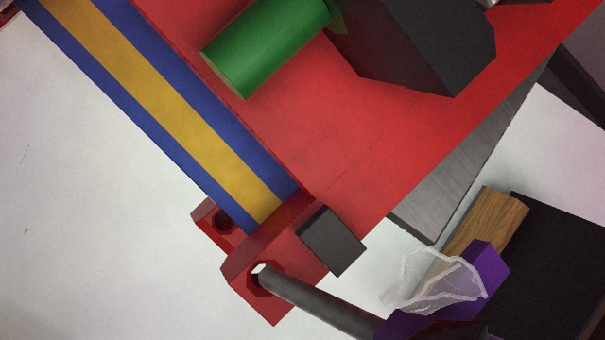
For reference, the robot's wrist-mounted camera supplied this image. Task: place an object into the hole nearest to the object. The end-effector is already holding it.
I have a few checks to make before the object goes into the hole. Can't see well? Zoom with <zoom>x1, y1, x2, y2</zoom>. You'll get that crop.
<zoom>220, 200, 340, 320</zoom>
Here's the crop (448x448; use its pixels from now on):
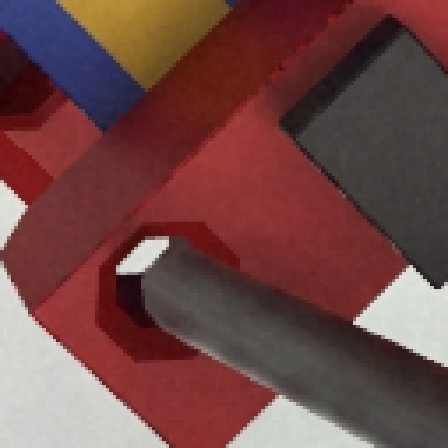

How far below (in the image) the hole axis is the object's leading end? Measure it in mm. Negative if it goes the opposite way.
-2.1

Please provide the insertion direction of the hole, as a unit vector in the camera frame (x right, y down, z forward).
[-0.30, -0.21, 0.93]

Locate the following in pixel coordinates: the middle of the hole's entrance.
[168, 291]

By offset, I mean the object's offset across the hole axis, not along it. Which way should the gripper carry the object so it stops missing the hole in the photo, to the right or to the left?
It should carry it to the right.

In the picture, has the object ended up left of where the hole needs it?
Yes

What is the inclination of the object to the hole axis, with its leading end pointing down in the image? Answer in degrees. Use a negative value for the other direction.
7

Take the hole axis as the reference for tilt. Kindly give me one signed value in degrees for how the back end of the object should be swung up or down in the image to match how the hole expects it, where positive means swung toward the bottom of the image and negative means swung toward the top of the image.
+7°

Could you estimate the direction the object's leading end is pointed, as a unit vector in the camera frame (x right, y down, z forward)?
[-0.46, -0.07, 0.88]

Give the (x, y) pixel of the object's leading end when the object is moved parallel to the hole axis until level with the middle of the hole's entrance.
[148, 268]

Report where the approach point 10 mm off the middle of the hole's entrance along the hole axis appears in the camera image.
[202, 340]

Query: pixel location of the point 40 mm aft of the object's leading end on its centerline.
[414, 409]

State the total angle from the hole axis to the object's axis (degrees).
12°
